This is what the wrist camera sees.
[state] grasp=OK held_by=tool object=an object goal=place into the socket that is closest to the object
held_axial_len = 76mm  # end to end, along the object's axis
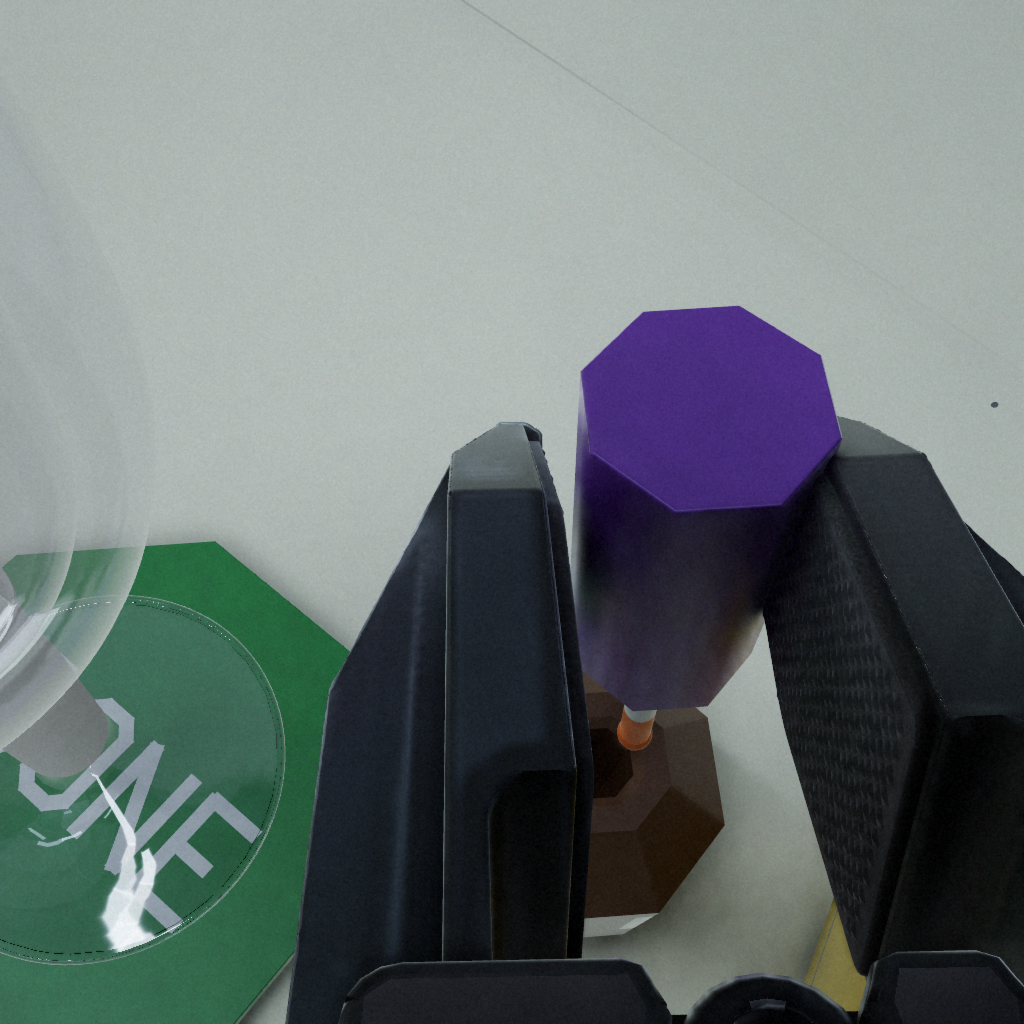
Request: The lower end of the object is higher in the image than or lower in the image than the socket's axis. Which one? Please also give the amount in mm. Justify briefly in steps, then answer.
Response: Lower end at x=633, y=738, socket at x=598, y=760
Gap along the axis ≈ 28.9 mm
Pushed straight in, it lands at x=600, y=786
Its miss has a component of 25.9 px down in the image
Scale that way ≈ 6.4 px/mm
Offset = 25.9 / 6.4 = 4.0 mm
So: Lower, 4.0 mm
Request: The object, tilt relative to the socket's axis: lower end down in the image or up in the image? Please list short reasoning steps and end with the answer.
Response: Lower end at x=633, y=738
50 mm back along its center line: x=672, y=565
If it were straight, that would be at x=731, y=596
The difference has a component of 30.5 px up in the image
At about 10.05 px/mm, that's 30.5 / 10.05 = 3.0 mm
Its upper end leans asin(3.0 / 50) = 3° that way, so its lower end points down in the image
So: Down
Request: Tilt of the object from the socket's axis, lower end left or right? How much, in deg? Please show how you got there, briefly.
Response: Lower end at x=633, y=738
50 mm back along its center line: x=672, y=565
If it were straight, that would be at x=731, y=596
The difference has a component of 55.8 px left
At about 10.68 px/mm, that's 55.8 / 10.68 = 5.2 mm
Its upper end leans asin(5.2 / 50) = 6° that way, so its lower end points right
So: Right, 6 degrees
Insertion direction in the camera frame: [-0.08, 0.44, 0.89]
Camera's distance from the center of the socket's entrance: 17.8 cm
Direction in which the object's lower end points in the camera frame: [0.02, 0.50, 0.87]
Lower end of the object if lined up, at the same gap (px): x=631, y=708
